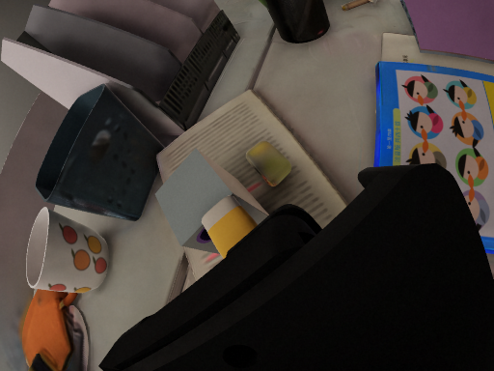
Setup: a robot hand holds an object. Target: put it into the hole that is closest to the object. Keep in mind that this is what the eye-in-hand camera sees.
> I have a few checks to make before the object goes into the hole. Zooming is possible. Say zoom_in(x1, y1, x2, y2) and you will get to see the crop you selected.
zoom_in(150, 130, 270, 250)
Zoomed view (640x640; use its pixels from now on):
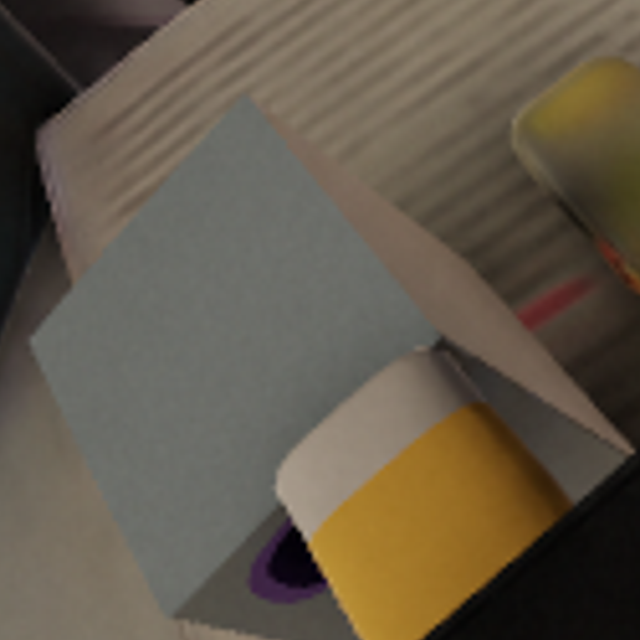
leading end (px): (356, 414)
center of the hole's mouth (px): (369, 502)
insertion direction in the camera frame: [-0.55, -0.61, 0.57]
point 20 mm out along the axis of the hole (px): (452, 618)
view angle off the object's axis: 66 deg
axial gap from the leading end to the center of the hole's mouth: 1 mm
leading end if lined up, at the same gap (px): (375, 510)
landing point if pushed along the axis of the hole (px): (350, 406)
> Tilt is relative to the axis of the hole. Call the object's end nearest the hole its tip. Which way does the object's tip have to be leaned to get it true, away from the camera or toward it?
Away
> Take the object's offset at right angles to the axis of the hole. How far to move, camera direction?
20 mm away from the camera.
